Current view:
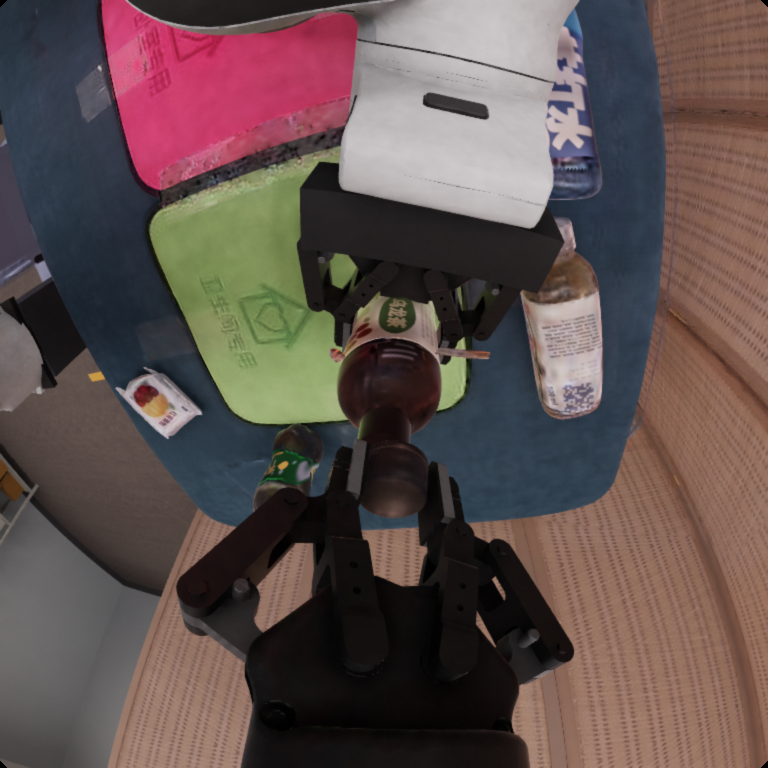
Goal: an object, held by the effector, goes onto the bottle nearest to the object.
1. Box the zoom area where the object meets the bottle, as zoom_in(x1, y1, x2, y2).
zoom_in(340, 390, 500, 550)
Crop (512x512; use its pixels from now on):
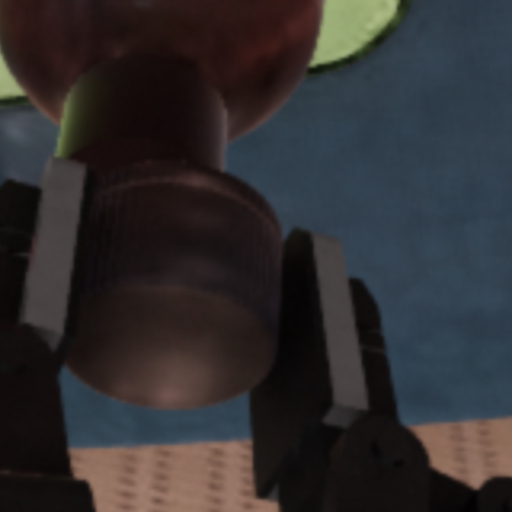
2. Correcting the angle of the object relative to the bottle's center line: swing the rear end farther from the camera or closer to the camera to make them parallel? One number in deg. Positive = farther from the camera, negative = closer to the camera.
0
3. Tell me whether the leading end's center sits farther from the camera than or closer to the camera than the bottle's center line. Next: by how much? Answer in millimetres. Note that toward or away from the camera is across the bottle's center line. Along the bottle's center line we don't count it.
Closer, 3 mm
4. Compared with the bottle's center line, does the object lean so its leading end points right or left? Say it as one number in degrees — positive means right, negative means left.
1
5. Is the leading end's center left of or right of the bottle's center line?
Right
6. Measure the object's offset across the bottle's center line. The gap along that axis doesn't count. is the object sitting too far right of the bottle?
yes
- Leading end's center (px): (175, 233)
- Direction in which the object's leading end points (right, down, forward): [0.09, -0.60, 0.80]
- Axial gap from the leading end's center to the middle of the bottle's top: 8 mm
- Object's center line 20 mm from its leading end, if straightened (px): (167, 338)
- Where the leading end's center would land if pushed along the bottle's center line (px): (178, 194)
